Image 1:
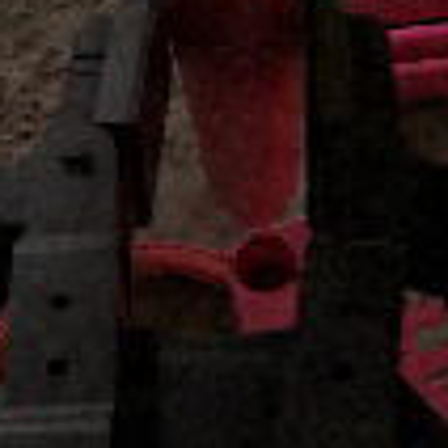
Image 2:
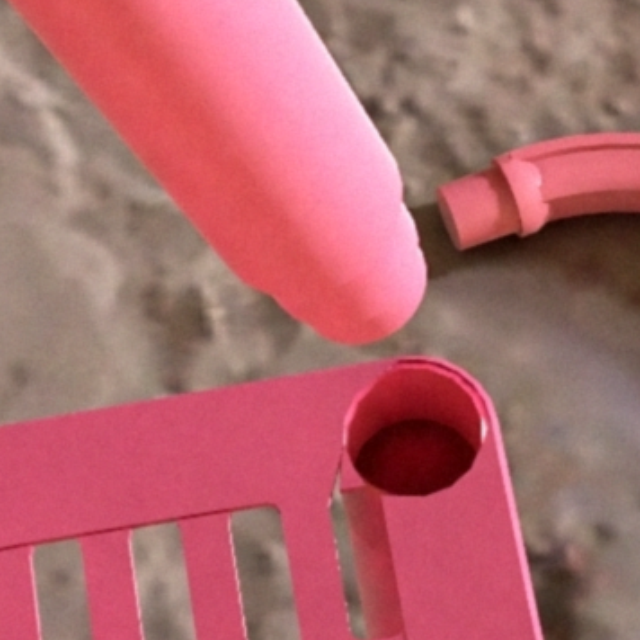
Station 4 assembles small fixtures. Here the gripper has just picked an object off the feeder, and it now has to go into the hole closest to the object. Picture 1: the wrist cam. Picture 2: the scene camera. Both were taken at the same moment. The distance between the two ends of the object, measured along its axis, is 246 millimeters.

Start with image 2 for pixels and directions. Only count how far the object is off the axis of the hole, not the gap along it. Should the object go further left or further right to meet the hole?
right
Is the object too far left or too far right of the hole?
left
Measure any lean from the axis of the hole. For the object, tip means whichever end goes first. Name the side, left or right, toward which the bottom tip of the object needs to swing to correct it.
left
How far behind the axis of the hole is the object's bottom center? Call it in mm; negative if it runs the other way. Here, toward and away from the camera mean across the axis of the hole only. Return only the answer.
+0.5
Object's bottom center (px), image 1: (255, 198)
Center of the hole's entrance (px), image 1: (265, 263)
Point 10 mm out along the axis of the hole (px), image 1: (263, 251)
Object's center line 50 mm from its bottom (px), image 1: (250, 144)
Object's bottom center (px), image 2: (360, 282)
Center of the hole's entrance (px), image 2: (412, 432)
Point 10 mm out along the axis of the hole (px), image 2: (410, 408)
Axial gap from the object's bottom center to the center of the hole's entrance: 56.2 mm
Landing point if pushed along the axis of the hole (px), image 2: (379, 432)
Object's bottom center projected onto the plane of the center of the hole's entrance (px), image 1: (267, 277)
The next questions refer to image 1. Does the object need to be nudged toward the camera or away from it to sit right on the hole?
Away from it
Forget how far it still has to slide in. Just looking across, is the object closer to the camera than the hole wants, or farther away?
closer
